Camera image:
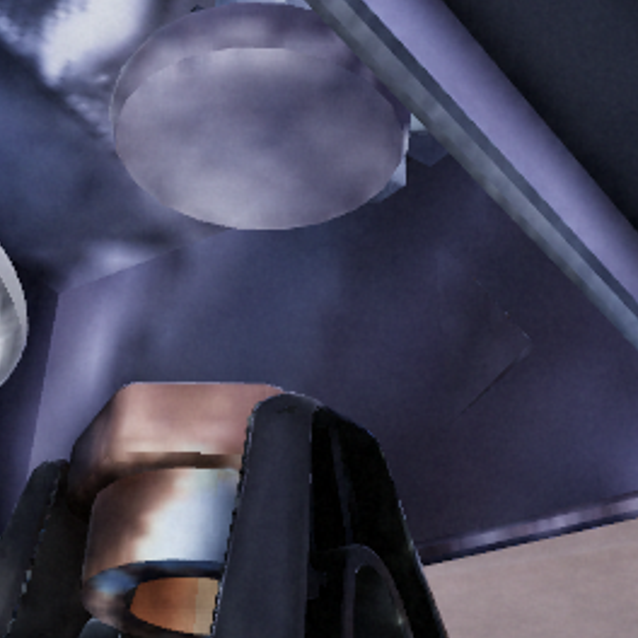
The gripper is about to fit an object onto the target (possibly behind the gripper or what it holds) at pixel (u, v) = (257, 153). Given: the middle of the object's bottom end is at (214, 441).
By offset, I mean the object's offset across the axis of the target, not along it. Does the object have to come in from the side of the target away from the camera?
Yes
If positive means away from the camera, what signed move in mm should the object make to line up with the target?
-13.1 mm
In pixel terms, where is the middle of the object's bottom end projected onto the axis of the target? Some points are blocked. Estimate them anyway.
(245, 376)
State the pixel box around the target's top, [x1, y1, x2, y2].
[112, 54, 401, 237]
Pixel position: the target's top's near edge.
(264, 53)
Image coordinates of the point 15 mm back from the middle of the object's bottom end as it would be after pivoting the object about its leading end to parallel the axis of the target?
(203, 596)
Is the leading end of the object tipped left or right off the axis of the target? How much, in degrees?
Right, 1°
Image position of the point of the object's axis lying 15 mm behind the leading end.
(202, 596)
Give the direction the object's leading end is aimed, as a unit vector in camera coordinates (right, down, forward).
[0.07, -0.74, 0.67]
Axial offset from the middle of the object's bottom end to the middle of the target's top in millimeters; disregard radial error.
25.9 mm
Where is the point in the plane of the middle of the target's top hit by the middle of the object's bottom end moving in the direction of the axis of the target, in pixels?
(229, 225)
